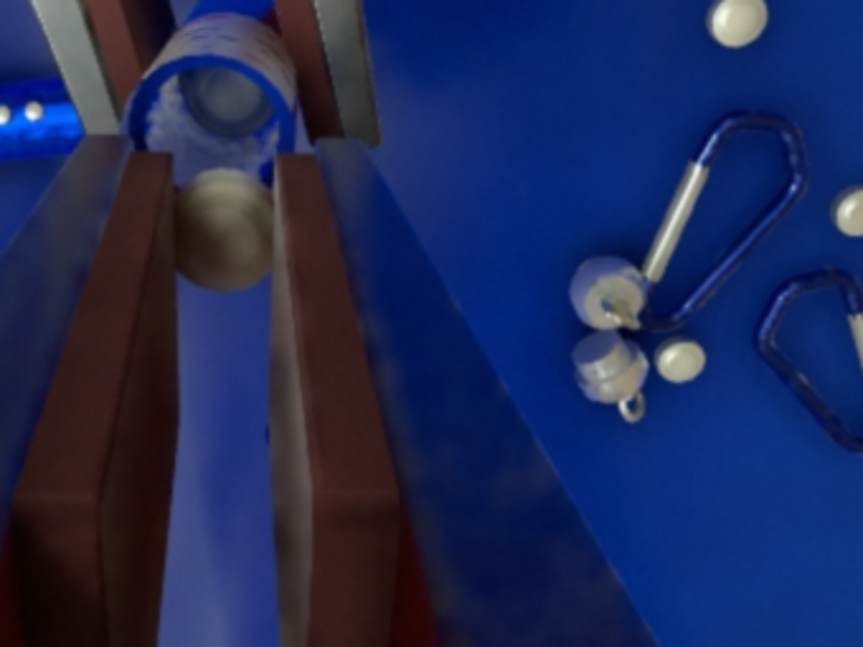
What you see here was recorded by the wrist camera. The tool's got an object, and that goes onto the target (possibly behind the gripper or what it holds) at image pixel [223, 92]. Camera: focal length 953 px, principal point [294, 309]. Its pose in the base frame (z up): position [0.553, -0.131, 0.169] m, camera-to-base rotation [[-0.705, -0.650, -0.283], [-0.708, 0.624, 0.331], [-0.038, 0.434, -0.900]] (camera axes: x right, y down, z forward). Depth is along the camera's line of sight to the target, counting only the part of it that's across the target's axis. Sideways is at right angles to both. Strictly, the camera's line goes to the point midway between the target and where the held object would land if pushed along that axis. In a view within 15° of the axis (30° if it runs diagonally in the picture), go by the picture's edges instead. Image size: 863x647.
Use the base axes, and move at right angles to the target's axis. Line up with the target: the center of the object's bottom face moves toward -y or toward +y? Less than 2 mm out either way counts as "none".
-y
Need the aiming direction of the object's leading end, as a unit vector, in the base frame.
[0.06, 0.05, -1.00]
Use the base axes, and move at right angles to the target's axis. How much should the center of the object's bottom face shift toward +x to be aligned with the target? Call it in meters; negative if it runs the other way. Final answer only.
+0.0055
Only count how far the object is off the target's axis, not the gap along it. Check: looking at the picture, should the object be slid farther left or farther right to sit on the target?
Farther left
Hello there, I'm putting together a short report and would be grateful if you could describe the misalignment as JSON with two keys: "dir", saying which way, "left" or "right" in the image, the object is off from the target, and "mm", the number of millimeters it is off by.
{"dir": "right", "mm": 3.8}
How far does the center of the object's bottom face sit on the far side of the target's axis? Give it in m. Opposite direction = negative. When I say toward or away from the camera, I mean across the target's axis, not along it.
+0.0051
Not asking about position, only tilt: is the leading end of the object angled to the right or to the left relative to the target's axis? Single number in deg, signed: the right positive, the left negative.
-4
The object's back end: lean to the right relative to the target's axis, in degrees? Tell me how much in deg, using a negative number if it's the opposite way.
+4
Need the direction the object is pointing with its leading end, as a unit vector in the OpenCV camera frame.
[-0.04, -0.44, 0.90]
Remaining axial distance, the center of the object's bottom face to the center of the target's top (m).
Can't tell exactly when looking along the axis: about 0.0110 to 0.0220 m. A side view would help.
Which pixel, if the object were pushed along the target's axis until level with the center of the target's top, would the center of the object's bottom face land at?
[243, 158]
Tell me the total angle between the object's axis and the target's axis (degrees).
4
